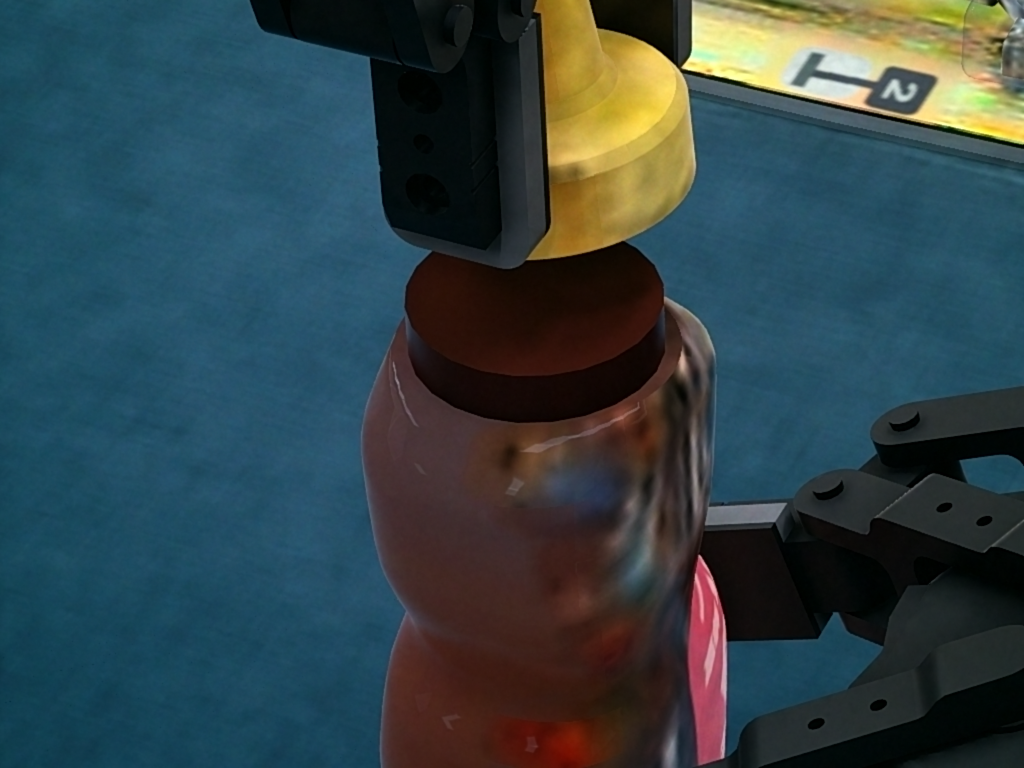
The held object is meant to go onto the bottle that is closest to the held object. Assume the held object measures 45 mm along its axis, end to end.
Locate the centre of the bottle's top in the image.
[533, 294]
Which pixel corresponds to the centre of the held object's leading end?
[547, 182]
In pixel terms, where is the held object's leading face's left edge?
[400, 194]
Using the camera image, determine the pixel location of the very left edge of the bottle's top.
[403, 300]
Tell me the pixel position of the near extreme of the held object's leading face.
[551, 264]
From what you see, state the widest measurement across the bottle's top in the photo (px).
259 px
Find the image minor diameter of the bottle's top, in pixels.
155 px
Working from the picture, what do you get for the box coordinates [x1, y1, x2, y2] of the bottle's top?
[404, 218, 663, 376]
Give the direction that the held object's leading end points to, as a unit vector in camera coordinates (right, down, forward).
[0.09, 0.81, 0.59]
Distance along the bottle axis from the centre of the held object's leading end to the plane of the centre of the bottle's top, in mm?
11 mm
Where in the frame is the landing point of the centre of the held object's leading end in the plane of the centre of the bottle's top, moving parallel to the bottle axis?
[550, 244]
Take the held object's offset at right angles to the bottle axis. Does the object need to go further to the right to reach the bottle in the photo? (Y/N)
N
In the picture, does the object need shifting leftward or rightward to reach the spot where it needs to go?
It needs shifting leftward.
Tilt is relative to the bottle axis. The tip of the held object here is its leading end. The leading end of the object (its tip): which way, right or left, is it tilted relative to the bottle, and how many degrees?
Right, 3°
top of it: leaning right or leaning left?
left
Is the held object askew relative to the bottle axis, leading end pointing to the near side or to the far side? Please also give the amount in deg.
Near side, 3°
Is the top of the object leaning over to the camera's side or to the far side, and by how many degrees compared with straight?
To the far side, 3 degrees.
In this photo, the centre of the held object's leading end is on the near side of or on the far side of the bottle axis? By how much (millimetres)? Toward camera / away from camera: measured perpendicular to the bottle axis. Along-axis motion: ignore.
Far side, 12 mm
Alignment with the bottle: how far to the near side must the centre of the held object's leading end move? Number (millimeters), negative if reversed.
12
